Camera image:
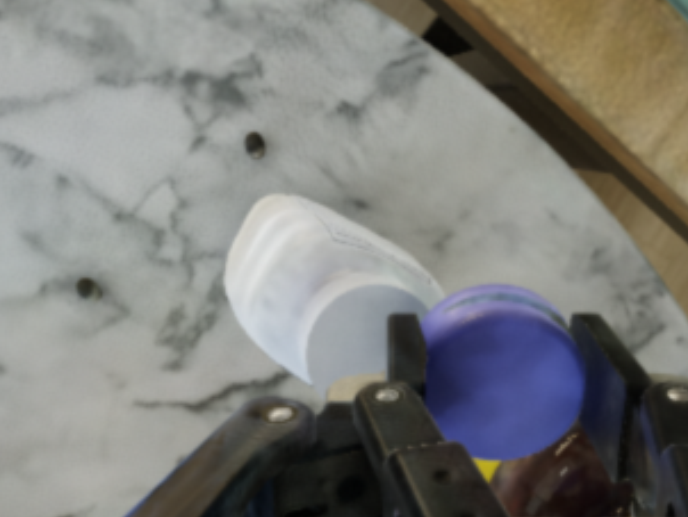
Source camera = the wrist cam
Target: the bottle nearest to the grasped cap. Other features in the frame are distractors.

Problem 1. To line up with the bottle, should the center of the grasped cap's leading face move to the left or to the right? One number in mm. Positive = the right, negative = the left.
-25.6
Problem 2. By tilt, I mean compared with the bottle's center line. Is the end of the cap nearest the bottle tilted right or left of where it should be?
right
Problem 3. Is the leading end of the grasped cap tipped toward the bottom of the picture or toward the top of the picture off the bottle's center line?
up
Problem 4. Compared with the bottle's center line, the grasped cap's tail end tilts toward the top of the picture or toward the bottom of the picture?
down
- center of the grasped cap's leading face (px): x=491, y=356
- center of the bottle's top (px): x=374, y=352
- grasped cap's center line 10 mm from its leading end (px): x=498, y=381
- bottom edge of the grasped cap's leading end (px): x=486, y=424
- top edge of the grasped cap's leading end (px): x=496, y=282
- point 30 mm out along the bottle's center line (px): x=404, y=396
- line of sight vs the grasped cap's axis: 35°
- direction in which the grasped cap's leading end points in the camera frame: [-0.01, -0.38, 0.93]
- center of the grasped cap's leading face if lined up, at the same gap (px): x=387, y=371
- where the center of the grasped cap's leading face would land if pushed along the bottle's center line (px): x=471, y=339
